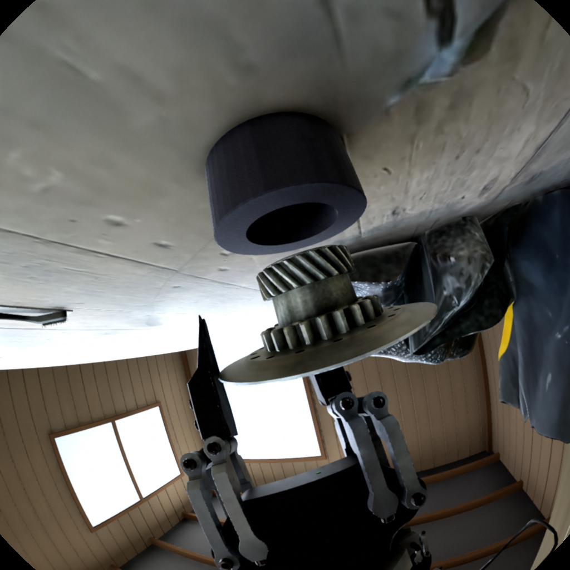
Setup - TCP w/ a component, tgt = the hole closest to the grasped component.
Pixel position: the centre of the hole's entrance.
(292, 226)
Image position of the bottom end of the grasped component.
(301, 259)
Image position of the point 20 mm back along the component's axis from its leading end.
(313, 298)
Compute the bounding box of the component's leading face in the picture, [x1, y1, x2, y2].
[256, 242, 345, 275]
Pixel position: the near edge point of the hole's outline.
(287, 206)
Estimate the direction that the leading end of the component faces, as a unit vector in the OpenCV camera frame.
[-0.31, -0.95, 0.10]
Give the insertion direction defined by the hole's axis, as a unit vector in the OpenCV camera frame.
[-0.23, -0.96, 0.18]
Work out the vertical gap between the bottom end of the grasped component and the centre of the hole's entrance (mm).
18.2
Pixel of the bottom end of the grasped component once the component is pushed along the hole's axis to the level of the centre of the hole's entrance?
(292, 227)
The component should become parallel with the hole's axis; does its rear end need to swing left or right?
left
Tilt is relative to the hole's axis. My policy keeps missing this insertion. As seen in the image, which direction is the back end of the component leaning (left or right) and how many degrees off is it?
Right, 4 degrees
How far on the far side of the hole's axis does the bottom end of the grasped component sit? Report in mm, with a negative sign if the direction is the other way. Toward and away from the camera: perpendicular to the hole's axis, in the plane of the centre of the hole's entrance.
0.2
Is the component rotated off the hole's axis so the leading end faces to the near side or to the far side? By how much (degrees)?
5° to the near side
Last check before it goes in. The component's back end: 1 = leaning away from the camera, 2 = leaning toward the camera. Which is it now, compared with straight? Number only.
1
